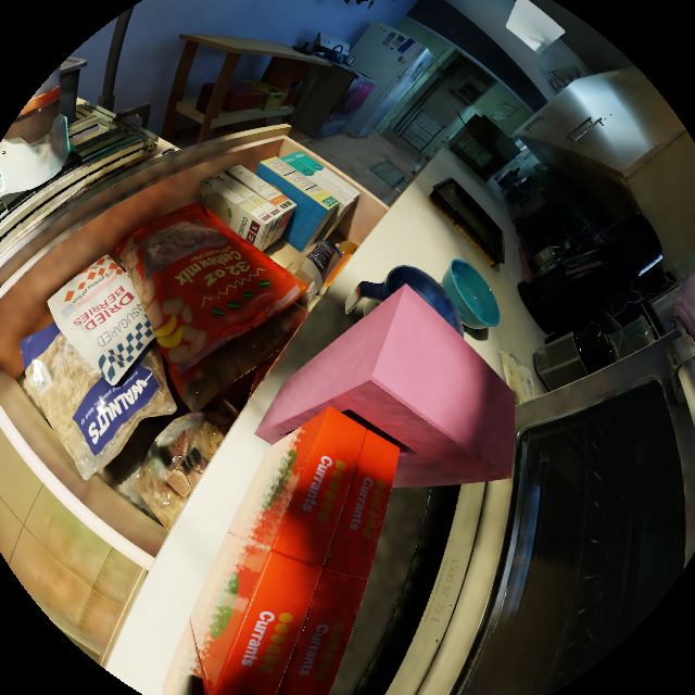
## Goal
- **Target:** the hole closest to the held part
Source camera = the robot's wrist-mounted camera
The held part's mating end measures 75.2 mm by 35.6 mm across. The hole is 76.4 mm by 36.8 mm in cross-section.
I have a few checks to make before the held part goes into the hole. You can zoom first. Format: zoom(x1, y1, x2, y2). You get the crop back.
zoom(160, 310, 490, 640)
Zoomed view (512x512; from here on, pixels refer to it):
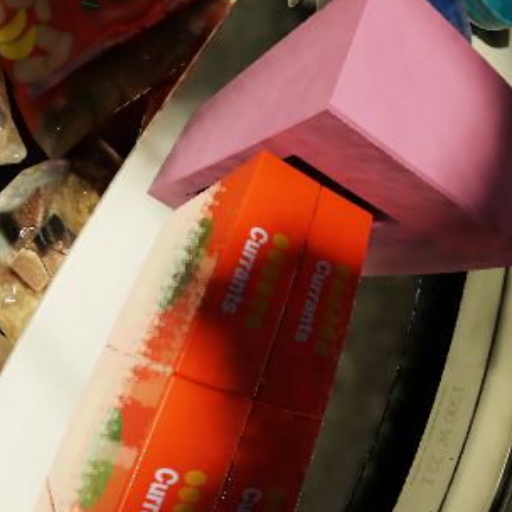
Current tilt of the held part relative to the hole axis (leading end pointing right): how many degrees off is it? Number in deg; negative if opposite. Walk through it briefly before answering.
Leading end at (251, 218)
50 mm back along its center line: (193, 367)
If it were straight, that would be at (184, 363)
The difference has a component of 10.3 px right
At about 3.66 px/mm, that's 10.3 / 3.66 = 2.8 mm
Its back end leans asin(2.8 / 50) = 3° that way, so its leading end points left
Final answer: -3
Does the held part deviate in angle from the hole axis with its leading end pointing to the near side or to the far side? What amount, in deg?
7° to the far side
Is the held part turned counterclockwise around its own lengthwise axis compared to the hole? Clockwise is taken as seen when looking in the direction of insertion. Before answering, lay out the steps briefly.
Across its leading end, its midline runs from (202, 190) to (296, 242)
Matched to the hole, that would run from (203, 189) to (294, 242)
So it's rolled about 2° counterclockwise
Final answer: yes
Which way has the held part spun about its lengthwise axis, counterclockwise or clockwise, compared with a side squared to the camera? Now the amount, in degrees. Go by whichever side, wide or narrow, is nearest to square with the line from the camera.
21° clockwise
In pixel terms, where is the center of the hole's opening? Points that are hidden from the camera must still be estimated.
(274, 209)
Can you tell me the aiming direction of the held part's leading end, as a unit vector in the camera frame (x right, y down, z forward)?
[0.27, -0.65, 0.71]
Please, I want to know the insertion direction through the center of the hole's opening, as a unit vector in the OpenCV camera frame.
[0.35, -0.71, 0.61]
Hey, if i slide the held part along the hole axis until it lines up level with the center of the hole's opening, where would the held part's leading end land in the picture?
(257, 203)
